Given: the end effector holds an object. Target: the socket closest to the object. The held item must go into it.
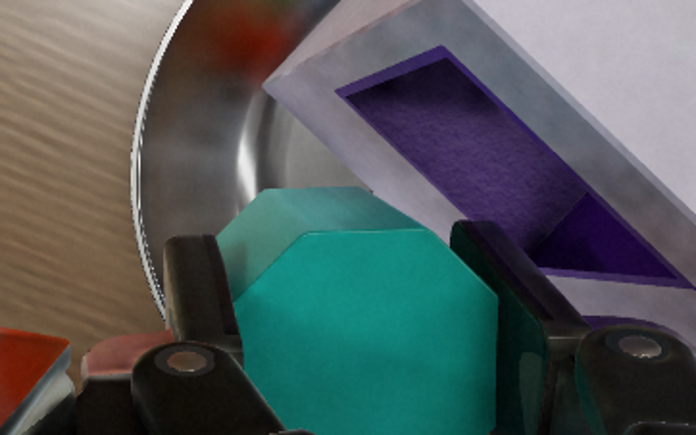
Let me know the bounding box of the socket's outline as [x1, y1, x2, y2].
[344, 57, 678, 279]
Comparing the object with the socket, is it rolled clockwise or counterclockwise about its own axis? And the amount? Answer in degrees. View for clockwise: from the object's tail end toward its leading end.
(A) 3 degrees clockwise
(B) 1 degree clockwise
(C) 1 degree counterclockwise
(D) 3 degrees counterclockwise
A
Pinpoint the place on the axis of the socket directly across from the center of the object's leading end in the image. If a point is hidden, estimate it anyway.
(430, 241)
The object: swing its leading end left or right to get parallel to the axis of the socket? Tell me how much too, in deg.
4 degrees left
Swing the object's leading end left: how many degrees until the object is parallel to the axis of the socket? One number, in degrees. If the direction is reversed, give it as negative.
4
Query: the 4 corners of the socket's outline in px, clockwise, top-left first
(344, 96), (447, 57), (678, 279), (522, 266)
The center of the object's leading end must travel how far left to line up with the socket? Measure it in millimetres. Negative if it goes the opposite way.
-0.5
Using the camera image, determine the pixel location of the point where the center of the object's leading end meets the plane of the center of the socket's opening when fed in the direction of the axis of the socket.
(487, 174)
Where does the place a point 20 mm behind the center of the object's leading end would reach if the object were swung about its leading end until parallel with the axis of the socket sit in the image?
(335, 339)
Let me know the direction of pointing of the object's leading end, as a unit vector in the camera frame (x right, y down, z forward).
[0.69, -0.71, -0.13]
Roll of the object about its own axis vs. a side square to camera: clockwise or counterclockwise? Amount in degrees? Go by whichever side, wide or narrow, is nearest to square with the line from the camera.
18 degrees clockwise
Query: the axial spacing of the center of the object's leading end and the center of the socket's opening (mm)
13.1
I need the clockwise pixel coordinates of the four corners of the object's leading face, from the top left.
(355, 179), (422, 220), (518, 315), (431, 254)
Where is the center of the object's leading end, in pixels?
(427, 239)
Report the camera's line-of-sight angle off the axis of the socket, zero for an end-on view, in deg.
73
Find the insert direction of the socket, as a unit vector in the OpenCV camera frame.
[0.68, -0.73, 0.04]
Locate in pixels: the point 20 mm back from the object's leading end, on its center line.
(328, 334)
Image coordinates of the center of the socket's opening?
(489, 176)
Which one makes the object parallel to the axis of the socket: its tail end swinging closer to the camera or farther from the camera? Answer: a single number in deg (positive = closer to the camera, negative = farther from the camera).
10
